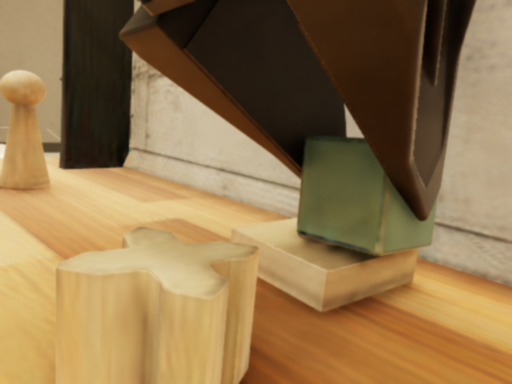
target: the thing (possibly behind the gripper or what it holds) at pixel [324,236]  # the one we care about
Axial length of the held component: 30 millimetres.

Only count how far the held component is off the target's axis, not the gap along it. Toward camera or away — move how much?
7 mm away from the camera.
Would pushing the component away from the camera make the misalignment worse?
No
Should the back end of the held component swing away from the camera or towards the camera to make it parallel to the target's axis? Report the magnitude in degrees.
5° towards
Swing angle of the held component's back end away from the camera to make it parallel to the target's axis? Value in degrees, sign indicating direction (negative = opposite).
-5
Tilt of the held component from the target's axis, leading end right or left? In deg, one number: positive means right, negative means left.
1
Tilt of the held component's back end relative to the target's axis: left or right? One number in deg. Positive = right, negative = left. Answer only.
-1
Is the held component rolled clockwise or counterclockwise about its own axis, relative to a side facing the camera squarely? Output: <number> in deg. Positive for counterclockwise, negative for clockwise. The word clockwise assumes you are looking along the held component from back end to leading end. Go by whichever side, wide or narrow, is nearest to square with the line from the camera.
-33
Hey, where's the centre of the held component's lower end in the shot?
(363, 240)
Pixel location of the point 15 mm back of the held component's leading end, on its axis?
(368, 190)
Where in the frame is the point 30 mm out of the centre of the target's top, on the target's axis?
(335, 143)
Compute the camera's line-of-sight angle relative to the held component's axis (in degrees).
79
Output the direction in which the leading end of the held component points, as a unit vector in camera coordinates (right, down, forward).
[-0.08, 0.99, 0.10]
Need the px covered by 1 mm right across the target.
3.1
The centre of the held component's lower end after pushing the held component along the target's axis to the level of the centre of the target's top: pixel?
(361, 248)
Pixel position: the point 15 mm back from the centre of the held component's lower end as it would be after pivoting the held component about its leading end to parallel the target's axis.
(370, 191)
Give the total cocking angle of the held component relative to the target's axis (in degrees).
5
